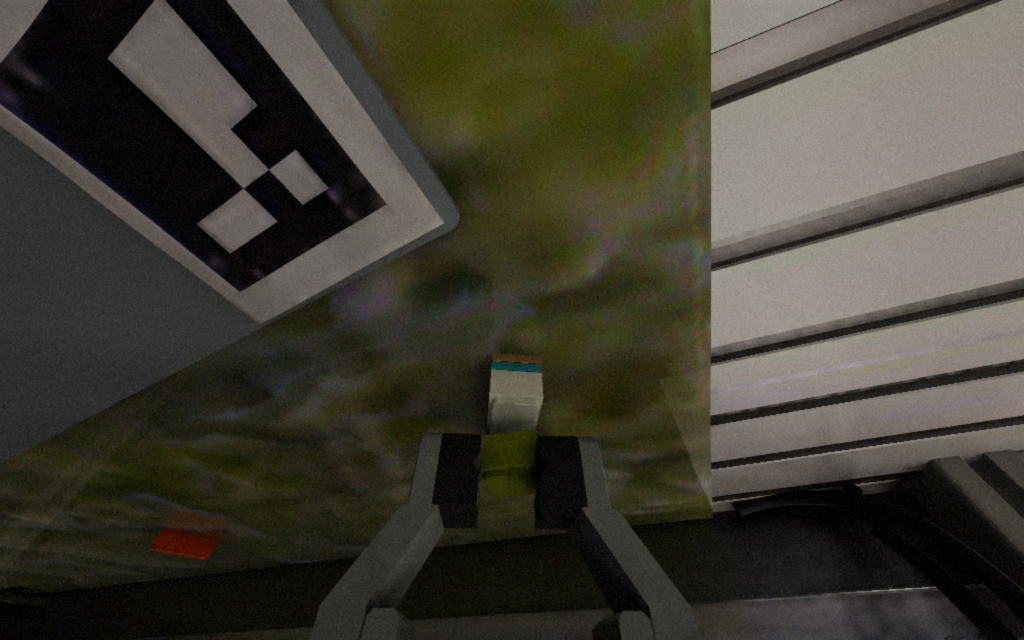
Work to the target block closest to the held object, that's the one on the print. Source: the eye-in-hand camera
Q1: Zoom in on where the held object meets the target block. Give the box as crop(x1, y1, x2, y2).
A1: crop(430, 360, 580, 510)
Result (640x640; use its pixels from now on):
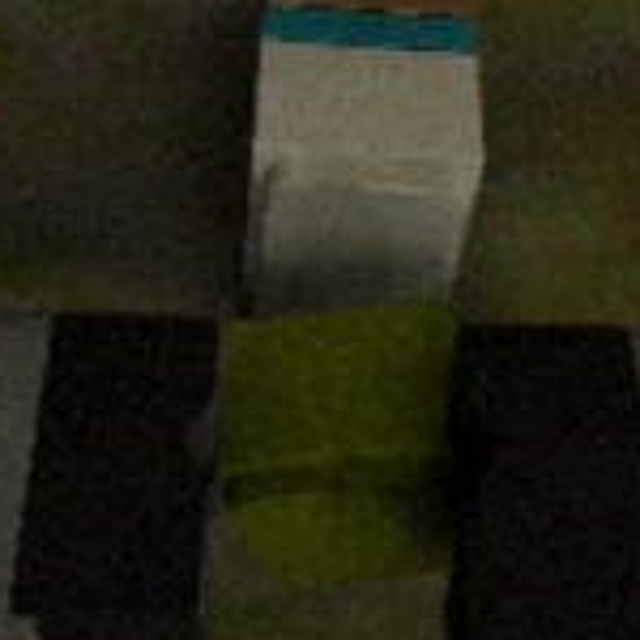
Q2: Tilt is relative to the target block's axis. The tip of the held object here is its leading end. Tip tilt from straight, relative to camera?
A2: 2.3° toward the camera.
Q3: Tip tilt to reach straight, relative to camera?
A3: 2.3° away from the camera.
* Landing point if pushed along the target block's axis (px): (354, 275)
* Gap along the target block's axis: 7.0 mm
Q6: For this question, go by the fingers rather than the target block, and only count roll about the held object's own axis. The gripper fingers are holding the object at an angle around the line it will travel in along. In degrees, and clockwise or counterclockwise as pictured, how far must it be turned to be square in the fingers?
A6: 17.3 degrees, clockwise
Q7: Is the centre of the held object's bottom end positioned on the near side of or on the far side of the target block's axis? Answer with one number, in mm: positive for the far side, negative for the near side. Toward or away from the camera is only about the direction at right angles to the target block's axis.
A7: -0.2
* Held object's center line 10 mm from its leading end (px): (353, 515)
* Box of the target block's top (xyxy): [247, 180, 468, 361]
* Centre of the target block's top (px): (351, 277)
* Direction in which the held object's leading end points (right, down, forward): [0.00, -0.69, 0.73]
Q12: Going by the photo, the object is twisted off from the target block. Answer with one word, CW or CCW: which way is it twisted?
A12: CCW
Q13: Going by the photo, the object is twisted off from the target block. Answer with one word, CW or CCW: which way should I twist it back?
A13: CW
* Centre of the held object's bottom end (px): (353, 365)
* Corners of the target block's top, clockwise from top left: (264, 180), (468, 194), (426, 361), (247, 350)
